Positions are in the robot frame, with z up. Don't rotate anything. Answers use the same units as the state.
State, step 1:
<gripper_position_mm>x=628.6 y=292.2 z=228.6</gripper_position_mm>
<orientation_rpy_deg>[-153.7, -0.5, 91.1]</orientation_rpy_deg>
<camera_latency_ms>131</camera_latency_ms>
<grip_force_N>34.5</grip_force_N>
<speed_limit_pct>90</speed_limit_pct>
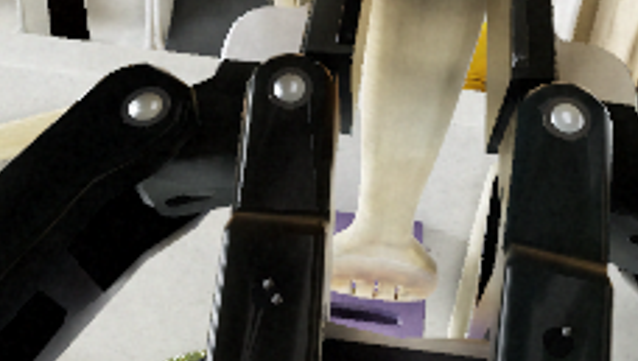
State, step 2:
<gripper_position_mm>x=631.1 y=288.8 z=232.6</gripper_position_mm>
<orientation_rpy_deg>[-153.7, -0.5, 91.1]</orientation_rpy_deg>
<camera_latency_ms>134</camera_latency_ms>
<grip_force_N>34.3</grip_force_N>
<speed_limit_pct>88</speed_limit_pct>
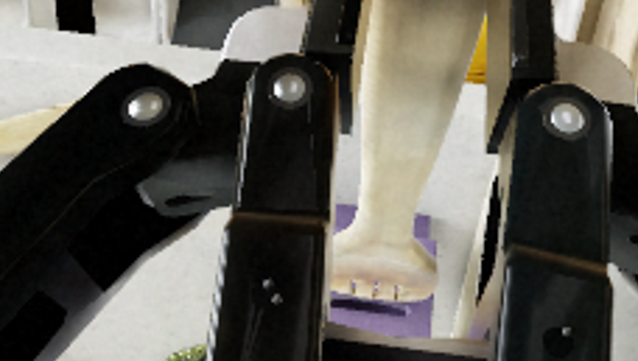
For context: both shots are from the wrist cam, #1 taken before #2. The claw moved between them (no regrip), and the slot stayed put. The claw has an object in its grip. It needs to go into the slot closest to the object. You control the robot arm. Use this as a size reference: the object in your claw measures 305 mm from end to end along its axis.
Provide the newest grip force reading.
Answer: 34.3 N
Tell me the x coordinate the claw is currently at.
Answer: 631.1
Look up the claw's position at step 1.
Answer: x=628.6 y=292.2 z=228.6
